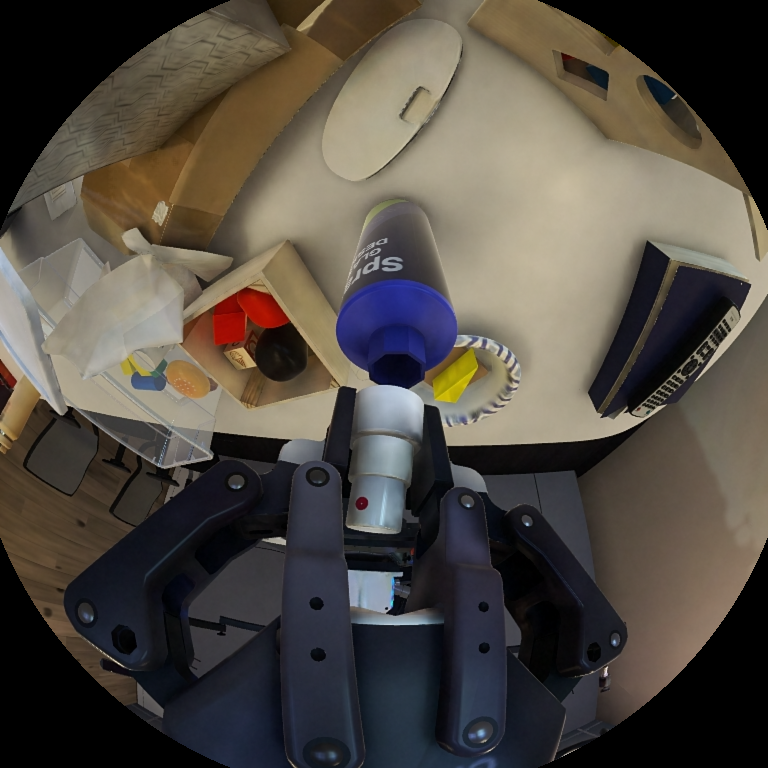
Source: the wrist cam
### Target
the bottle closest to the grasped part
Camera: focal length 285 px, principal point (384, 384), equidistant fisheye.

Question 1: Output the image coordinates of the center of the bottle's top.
(396, 372)

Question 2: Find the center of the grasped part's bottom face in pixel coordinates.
(388, 405)

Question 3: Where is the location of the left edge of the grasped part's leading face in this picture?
(352, 402)

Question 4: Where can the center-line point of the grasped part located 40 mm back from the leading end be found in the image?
(376, 510)

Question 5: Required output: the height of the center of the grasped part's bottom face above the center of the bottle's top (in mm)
7 mm

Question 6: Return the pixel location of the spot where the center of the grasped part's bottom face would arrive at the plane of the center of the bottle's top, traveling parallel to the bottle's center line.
(388, 391)

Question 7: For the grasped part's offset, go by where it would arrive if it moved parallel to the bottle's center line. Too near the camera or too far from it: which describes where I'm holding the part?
Too far from it.

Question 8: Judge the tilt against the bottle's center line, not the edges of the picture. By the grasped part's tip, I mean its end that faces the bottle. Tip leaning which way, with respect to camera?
Toward the camera.

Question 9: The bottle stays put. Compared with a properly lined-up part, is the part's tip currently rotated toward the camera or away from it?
The tip is rotated 5° toward the camera.

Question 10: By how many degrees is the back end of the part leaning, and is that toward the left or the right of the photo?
4°, toward the left.

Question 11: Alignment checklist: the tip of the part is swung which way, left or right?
right

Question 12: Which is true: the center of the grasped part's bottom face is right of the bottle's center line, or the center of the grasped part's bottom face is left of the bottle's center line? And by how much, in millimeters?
Left, 3 mm

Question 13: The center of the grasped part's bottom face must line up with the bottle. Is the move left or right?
Right

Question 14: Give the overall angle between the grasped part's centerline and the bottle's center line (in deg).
6 degrees
